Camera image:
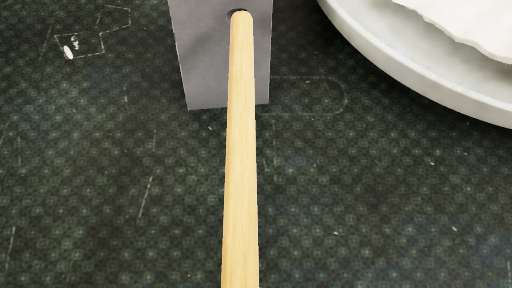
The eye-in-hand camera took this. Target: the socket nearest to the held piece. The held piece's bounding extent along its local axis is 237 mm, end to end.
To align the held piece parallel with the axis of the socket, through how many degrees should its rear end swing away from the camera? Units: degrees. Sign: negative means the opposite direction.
8.5
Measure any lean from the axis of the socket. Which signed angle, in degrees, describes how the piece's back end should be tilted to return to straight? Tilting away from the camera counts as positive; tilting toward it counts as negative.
+8.5°
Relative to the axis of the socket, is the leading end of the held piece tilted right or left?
right
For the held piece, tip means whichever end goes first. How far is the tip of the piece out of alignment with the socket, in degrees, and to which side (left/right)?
4.7 degrees, right
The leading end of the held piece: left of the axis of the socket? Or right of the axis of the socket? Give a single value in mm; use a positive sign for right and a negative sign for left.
1
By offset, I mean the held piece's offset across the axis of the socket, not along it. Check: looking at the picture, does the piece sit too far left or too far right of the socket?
Too far right
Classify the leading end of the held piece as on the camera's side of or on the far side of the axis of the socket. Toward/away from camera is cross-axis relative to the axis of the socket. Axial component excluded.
camera's side
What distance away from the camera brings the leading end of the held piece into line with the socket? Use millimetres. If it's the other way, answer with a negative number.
4
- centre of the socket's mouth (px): (238, 17)
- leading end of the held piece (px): (241, 17)
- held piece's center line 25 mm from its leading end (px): (241, 89)
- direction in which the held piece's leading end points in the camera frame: [-0.01, -0.77, 0.64]
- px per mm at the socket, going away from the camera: 2.8
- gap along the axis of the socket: 5 mm
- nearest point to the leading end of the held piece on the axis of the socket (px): (239, 30)
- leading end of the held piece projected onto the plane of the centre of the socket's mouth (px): (240, 4)
